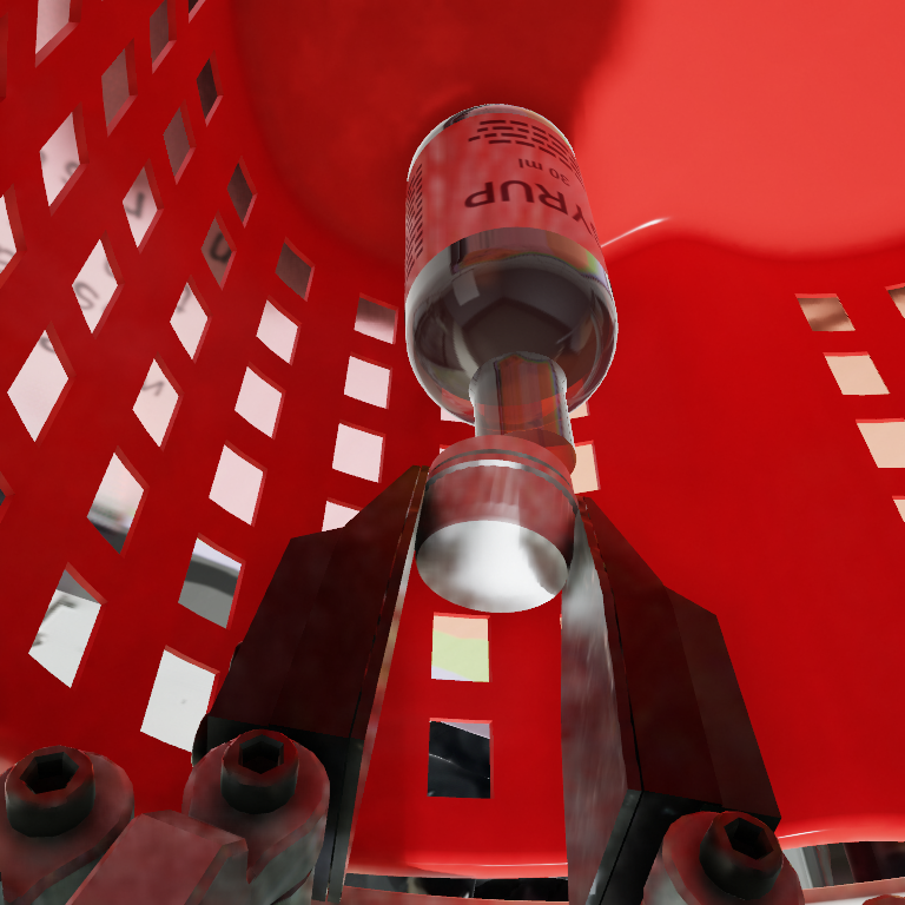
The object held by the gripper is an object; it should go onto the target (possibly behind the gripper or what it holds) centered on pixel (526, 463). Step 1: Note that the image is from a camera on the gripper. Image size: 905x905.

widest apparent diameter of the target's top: 99 px
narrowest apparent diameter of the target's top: 66 px
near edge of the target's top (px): (523, 428)
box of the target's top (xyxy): [478, 429, 576, 495]
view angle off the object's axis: 48°
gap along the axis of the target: 2.4 mm
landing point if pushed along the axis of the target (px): (498, 473)
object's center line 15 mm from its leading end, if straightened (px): (507, 571)

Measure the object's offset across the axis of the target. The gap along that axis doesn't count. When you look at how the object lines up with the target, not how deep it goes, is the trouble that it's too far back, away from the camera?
Yes

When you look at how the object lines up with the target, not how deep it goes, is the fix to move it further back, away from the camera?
No

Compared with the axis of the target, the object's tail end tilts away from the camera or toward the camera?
toward

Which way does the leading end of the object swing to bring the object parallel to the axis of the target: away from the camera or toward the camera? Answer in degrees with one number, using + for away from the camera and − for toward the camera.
-2

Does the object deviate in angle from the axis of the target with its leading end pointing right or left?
right

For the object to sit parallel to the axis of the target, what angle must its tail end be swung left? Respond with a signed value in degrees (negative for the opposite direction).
-8
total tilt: 8°
